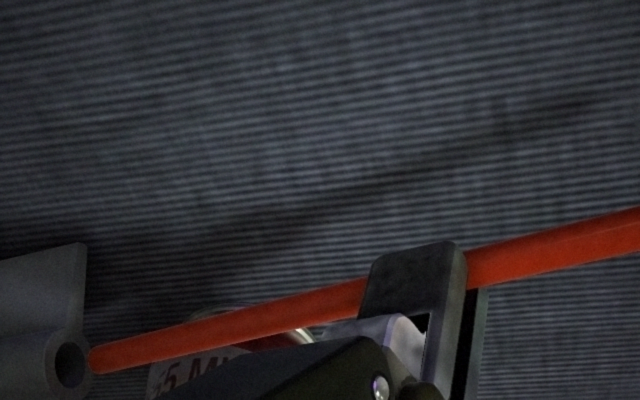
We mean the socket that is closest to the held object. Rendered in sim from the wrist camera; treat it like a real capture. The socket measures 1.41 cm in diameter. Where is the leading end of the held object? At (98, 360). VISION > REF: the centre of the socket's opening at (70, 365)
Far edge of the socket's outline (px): (85, 362)
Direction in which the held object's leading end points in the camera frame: [-0.83, 0.28, 0.48]
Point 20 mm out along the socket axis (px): (126, 354)
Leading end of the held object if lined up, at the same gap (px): (94, 360)
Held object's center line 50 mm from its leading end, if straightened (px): (247, 333)
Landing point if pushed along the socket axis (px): (75, 364)
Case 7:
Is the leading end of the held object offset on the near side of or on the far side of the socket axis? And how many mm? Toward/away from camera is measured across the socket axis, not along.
Far side, 2.2 mm
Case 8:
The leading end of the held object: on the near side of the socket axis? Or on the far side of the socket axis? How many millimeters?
Far side, 2.2 mm
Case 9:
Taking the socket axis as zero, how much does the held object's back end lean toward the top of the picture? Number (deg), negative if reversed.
+2
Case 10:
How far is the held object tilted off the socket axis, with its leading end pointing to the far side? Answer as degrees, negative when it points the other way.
+13
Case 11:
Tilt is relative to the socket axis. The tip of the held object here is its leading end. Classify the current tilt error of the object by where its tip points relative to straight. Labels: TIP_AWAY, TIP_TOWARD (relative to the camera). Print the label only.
TIP_AWAY
